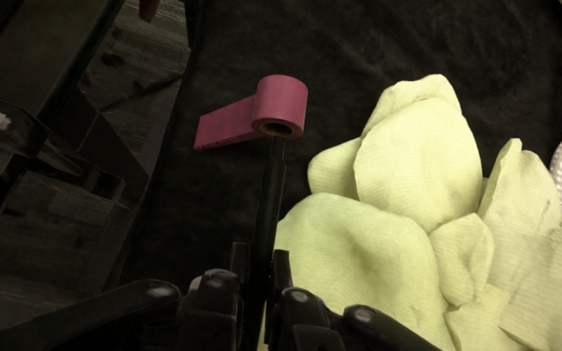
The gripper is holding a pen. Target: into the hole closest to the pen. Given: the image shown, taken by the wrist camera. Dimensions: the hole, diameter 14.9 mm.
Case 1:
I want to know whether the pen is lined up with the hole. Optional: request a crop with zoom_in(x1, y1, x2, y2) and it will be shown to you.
zoom_in(210, 110, 310, 210)
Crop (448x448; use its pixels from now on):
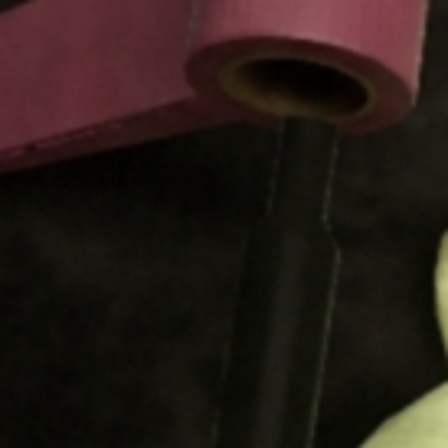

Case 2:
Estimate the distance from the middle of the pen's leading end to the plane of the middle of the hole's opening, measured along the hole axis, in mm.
4.6 mm

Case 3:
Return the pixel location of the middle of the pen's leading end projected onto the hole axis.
(292, 128)

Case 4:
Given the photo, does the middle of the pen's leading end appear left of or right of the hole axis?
Right

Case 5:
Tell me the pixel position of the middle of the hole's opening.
(298, 89)

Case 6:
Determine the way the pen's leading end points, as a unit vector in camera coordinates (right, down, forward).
[0.15, -0.98, 0.14]

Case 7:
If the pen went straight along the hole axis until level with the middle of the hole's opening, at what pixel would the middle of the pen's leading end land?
(316, 84)

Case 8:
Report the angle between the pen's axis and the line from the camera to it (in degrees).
75.4 degrees

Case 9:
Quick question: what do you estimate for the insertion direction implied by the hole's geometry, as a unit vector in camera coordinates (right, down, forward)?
[0.13, -0.95, 0.28]

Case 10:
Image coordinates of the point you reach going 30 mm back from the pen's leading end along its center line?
(266, 409)

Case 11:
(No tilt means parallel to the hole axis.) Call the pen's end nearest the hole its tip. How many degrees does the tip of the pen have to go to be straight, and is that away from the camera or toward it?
8.0°, away from the camera

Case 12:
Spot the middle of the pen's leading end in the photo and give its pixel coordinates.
(310, 124)
